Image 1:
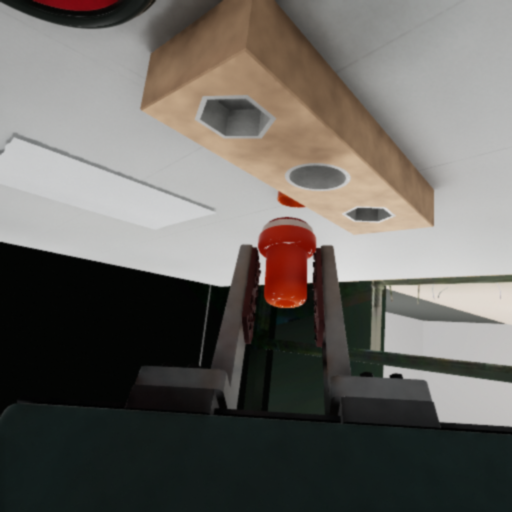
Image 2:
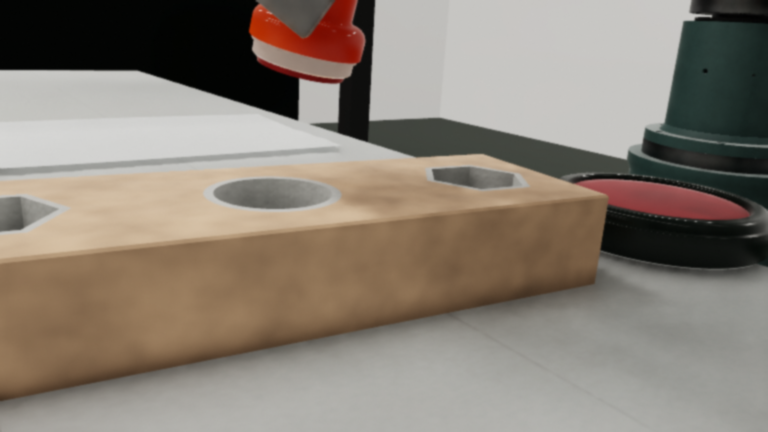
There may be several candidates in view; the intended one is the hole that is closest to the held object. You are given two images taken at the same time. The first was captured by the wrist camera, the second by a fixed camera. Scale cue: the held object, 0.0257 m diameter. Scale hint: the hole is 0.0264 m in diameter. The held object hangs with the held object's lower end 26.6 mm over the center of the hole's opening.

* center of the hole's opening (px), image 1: (317, 178)
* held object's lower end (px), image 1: (287, 228)
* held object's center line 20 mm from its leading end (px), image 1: (286, 269)
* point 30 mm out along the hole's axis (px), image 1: (312, 239)
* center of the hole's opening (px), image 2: (273, 192)
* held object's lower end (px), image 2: (300, 69)
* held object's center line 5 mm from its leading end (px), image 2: (305, 48)
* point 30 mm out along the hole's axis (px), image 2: (274, 55)
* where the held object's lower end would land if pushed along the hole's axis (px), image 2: (298, 181)
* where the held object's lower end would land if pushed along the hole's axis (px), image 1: (292, 174)

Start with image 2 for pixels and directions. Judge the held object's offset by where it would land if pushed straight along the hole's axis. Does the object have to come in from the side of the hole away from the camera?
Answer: Yes

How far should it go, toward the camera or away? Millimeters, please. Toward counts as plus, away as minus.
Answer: +10.5 mm

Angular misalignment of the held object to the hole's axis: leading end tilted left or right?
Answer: left

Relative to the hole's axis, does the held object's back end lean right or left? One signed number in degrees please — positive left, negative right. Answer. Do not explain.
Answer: -11.3

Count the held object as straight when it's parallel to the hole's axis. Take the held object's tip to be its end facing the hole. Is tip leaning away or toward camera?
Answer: away

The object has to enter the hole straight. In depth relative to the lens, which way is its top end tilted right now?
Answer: Toward the lens

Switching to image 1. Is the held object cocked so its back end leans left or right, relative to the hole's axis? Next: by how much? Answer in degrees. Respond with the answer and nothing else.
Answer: 3.5° right

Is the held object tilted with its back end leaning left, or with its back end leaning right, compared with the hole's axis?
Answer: right
